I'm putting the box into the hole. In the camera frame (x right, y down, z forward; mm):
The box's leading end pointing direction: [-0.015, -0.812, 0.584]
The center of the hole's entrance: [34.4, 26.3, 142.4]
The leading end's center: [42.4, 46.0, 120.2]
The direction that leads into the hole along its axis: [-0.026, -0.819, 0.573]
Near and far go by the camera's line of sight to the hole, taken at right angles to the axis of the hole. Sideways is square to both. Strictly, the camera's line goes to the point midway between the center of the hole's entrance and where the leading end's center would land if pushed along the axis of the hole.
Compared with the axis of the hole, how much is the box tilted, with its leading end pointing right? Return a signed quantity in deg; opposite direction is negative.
0
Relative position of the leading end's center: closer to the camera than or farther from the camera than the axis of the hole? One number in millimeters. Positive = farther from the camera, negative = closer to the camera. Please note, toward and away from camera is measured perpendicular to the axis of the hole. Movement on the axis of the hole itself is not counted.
-4
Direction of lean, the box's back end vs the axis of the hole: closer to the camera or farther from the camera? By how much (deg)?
Closer, 1 degree
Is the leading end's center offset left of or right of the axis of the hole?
Right
